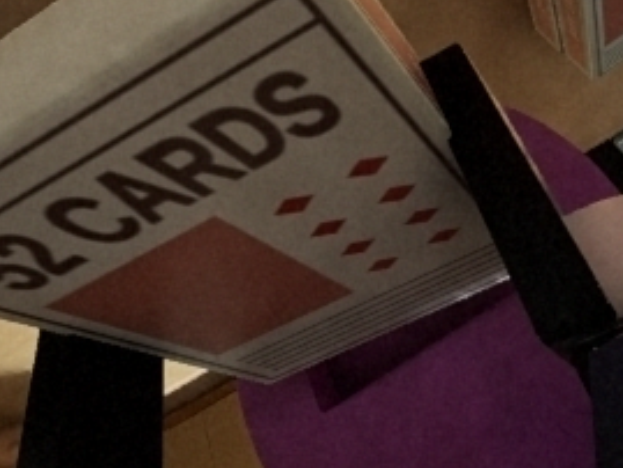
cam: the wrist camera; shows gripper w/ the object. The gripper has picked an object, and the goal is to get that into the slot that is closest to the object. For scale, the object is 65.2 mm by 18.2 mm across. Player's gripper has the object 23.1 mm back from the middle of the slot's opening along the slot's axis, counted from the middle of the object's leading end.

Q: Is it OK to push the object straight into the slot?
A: Not yet. Tilt the object's rear end 3.9° toward the bottom of the picture and 7.3° to the near side, pivoting on its leading end. Roll it 8.3° counterclockwise, as seen from its rear end. Then push it straight in.
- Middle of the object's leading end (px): [386, 282]
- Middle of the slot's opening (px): [416, 295]
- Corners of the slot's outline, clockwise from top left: [289, 325], [506, 183], [564, 260], [321, 415]
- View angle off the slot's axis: 17.2°
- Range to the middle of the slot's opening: 15.0 cm
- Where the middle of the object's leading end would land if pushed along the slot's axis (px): [417, 295]
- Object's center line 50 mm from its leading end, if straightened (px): [272, 233]
